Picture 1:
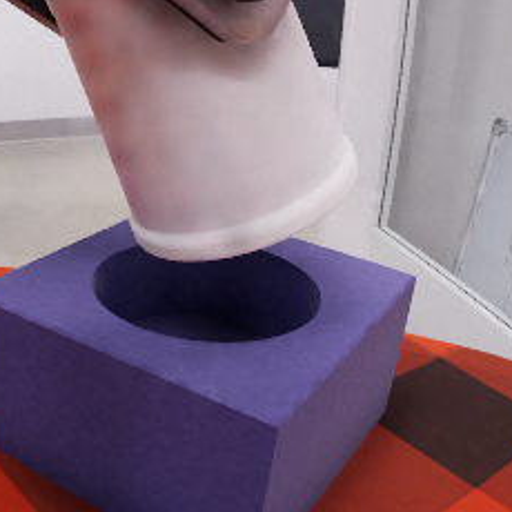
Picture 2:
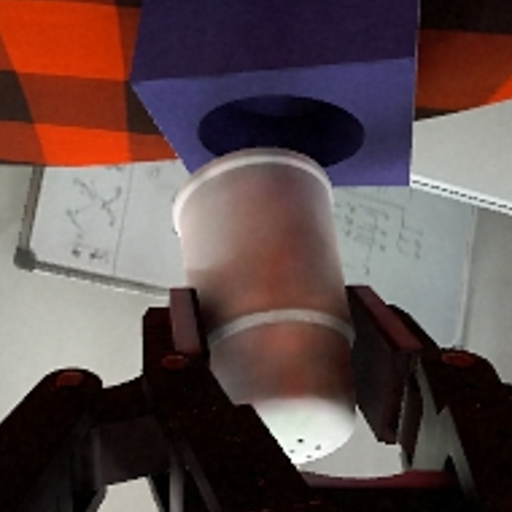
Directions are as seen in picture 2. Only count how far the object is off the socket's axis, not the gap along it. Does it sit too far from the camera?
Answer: Yes.
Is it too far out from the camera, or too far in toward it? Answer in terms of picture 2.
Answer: Too far out from the camera, 2.6 mm.
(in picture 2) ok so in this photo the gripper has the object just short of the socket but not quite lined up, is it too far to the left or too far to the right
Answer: too far to the left
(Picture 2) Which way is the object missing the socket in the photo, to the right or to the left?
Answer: It's missing it to the left.
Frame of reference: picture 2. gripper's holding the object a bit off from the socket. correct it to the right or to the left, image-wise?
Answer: to the right
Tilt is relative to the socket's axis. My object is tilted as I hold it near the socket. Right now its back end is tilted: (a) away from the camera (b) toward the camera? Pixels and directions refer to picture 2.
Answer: b
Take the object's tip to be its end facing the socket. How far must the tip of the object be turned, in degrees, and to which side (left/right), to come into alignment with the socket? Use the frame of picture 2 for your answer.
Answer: 12.1 degrees, right
